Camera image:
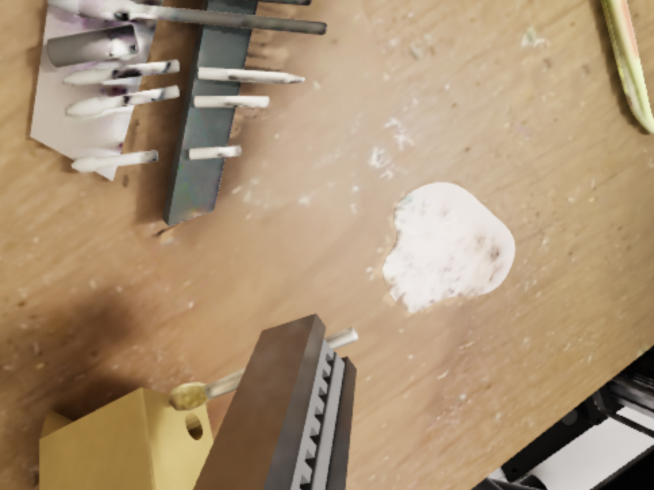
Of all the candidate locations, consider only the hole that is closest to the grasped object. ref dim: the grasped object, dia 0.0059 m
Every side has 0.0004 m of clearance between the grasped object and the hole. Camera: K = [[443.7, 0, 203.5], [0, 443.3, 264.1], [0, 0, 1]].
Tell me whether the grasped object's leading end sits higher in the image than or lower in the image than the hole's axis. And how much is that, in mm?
7.0 mm higher

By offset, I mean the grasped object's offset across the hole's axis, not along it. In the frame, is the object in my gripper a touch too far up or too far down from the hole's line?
up

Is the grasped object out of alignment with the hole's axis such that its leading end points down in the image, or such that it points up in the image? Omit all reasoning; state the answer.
up

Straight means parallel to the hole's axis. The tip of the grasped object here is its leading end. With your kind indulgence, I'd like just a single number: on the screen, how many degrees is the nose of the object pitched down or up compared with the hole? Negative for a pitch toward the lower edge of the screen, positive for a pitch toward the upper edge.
+3°

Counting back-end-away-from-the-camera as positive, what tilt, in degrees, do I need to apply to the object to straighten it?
4 degrees

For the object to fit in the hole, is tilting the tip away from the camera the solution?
No

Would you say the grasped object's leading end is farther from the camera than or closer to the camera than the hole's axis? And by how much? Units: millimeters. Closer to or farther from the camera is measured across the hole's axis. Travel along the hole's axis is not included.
7.2 mm closer

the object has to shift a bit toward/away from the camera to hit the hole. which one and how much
away, 7.2 mm

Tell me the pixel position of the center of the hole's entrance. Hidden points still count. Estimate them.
(194, 426)

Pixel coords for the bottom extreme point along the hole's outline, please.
(199, 439)

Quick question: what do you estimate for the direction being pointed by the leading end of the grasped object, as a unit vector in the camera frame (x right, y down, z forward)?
[-0.77, 0.44, 0.46]

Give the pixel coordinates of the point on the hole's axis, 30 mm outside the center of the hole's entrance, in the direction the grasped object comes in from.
(302, 378)

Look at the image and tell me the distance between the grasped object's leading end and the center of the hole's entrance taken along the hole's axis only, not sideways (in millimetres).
1.6

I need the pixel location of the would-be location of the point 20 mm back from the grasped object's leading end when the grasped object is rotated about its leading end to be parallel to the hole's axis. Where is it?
(243, 368)

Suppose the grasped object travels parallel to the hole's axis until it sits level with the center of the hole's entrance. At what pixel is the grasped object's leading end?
(167, 404)
